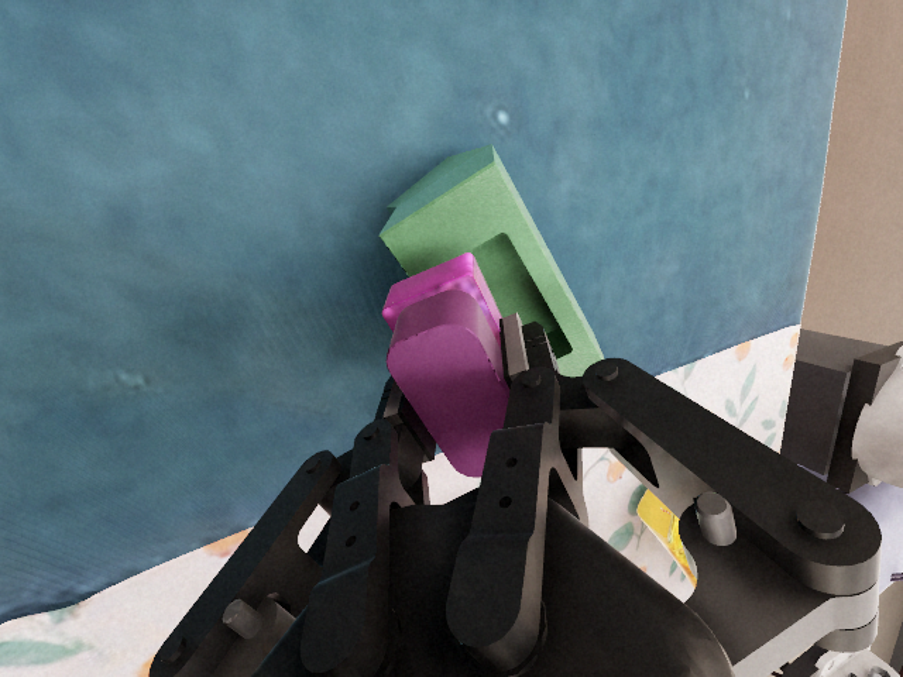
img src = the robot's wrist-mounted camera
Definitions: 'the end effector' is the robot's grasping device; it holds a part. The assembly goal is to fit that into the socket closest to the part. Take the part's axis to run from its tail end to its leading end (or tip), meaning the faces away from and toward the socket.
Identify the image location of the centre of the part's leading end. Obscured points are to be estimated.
[466, 339]
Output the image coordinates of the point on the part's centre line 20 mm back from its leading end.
[465, 370]
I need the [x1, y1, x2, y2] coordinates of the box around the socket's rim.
[431, 230, 574, 381]
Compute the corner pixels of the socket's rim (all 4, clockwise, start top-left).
[431, 272], [504, 230], [574, 351], [507, 381]
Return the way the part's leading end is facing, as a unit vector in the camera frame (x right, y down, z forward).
[0.04, -0.53, 0.85]
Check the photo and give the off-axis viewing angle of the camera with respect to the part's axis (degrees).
32 degrees
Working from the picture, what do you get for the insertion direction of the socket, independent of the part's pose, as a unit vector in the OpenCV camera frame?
[0.06, -0.52, 0.85]
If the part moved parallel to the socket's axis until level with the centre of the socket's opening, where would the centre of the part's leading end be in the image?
[468, 307]
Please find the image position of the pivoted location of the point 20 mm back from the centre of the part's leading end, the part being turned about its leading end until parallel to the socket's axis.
[464, 369]
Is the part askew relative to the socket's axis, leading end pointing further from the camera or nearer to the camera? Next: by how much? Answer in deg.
0 degrees
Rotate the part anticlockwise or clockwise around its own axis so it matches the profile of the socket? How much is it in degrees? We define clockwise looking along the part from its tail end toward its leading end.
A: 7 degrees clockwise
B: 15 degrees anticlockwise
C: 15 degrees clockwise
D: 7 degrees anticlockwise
D
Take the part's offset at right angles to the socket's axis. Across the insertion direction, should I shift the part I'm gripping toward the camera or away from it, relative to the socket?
I should shift it away from the camera.
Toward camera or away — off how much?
4 mm toward the camera.
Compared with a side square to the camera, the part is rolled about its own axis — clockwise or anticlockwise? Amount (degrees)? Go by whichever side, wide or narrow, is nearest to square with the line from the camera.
Anticlockwise, 25 degrees
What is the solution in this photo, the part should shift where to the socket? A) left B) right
B
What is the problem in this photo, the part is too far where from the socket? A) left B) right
A
